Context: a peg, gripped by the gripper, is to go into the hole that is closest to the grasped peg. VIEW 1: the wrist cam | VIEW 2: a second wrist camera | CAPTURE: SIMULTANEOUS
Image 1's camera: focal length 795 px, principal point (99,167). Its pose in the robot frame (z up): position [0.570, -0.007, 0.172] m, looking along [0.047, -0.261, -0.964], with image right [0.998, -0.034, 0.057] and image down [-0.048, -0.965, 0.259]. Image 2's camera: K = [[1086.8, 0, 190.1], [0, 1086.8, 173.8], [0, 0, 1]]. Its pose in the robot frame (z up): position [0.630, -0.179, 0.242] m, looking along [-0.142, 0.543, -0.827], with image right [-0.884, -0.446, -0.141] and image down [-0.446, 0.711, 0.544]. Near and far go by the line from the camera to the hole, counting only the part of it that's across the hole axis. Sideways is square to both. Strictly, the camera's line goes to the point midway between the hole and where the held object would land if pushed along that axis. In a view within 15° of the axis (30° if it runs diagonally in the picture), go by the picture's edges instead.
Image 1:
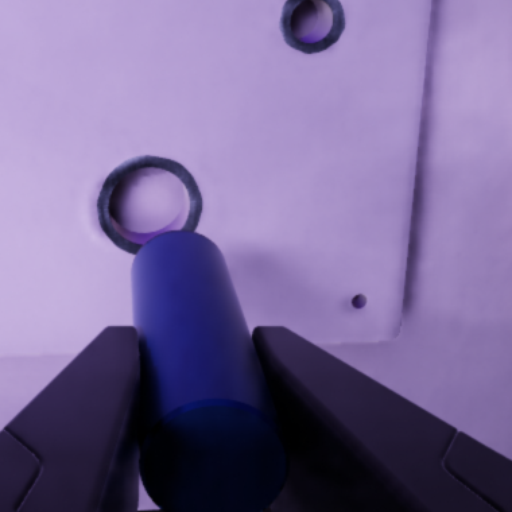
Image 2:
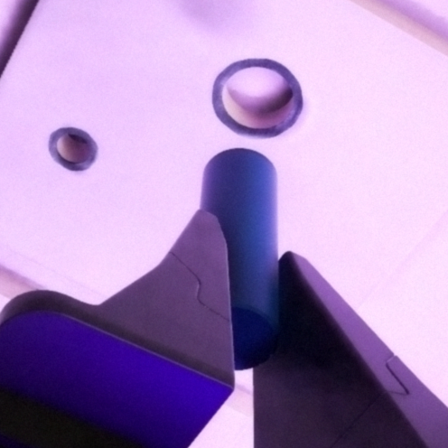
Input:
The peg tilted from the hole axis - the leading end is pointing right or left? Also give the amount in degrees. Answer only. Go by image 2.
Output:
Left, 5°

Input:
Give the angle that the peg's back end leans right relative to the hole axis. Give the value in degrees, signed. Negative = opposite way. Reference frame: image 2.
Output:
5

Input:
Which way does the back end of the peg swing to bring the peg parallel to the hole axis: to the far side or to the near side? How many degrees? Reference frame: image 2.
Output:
0°
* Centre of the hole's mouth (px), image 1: (149,207)
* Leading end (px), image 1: (178,273)
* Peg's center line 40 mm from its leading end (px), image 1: (205,415)
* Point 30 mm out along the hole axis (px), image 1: (170,261)
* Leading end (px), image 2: (240,178)
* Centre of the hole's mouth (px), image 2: (257,99)
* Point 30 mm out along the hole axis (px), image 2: (245,167)
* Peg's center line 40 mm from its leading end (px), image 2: (234,303)
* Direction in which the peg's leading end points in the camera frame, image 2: [0.06, -0.56, 0.83]
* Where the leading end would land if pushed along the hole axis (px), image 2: (255,97)
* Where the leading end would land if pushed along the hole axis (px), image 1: (152,207)
